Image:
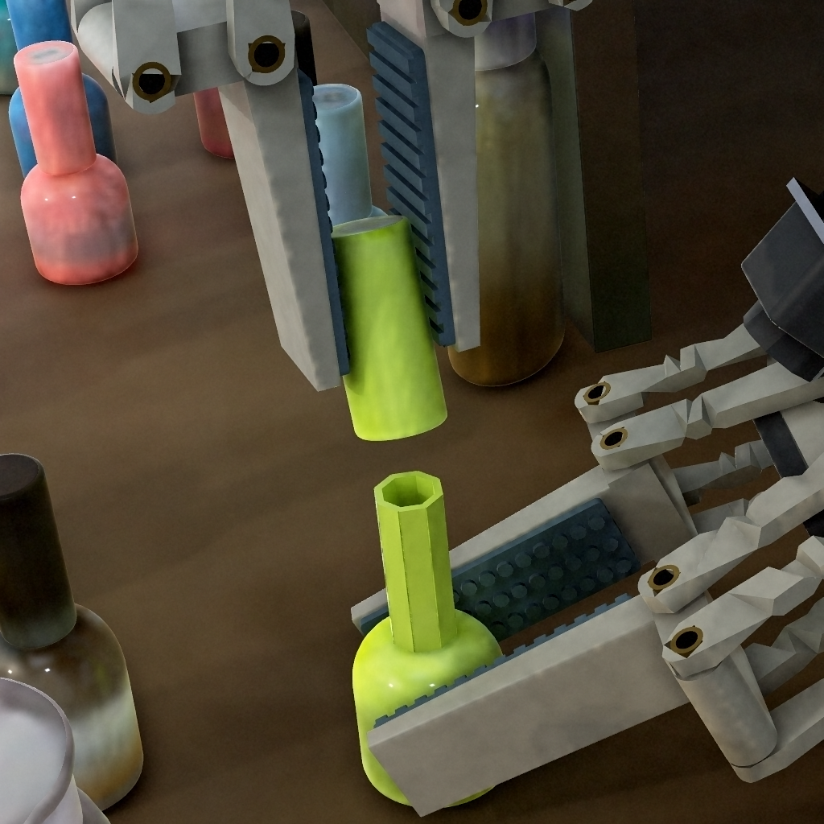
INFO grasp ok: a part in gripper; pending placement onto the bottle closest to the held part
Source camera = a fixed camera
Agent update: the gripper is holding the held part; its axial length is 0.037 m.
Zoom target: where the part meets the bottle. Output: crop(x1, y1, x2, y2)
crop(130, 200, 530, 600)
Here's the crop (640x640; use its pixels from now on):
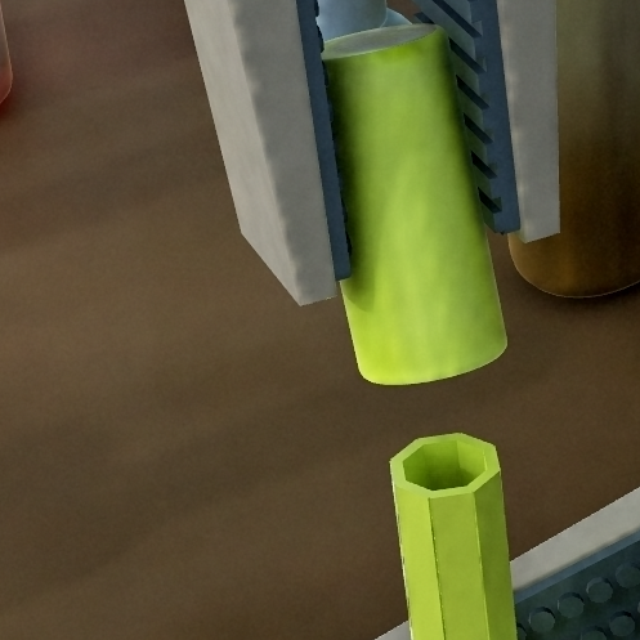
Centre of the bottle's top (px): [444, 465]
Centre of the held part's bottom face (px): [434, 362]
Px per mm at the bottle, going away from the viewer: 5.1
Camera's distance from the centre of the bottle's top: 36.6 cm
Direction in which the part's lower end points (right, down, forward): [0.20, 0.95, 0.25]
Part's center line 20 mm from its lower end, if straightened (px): [417, 208]
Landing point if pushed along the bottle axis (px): [446, 461]
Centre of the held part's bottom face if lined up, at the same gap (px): [433, 365]
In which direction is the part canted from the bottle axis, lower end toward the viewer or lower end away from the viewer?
Toward
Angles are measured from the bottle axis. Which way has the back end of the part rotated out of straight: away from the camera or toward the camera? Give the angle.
Away from the camera, 19°
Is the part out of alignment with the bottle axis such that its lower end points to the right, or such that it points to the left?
Right
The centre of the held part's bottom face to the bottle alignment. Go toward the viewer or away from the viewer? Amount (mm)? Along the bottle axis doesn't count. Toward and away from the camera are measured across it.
Toward, 0.6 mm
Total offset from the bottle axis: 0.6 mm
